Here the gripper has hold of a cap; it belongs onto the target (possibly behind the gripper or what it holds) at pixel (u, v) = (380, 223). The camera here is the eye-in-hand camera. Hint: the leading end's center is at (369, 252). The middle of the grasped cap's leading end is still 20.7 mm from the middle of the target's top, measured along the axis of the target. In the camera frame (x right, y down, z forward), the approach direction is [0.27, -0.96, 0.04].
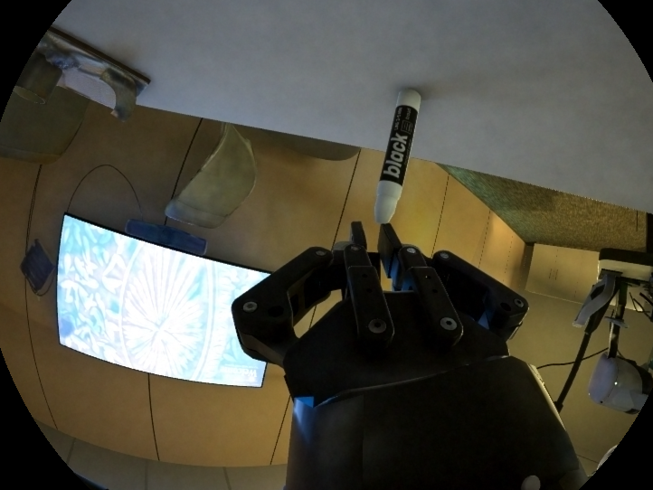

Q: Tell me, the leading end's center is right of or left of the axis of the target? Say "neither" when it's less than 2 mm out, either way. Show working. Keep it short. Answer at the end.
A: Leading end at (369, 252), target at (380, 223)
Gap along the axis ≈ 20.7 mm
Pushed straight on, it lands at (377, 223)
Its miss has a component of 3.9 px left
Scale that way ≈ 1.45 px/mm
Offset = 3.9 / 1.45 = 2.7 mm
Answer: Left
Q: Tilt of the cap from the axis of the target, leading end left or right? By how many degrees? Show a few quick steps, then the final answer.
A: Leading end at (369, 252)
10 mm back along its center line: (368, 266)
If it were straight, that would be at (365, 266)
The difference has a component of 3.0 px right
At about 1.45 px/mm, that's 3.0 / 1.45 = 2.1 mm
Its rear end leans asin(2.1 / 10) = 12° that way, so its leading end points left
Answer: Left, 12°
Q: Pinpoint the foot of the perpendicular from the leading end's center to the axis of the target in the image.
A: (373, 253)
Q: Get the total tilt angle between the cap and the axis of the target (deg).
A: 12°
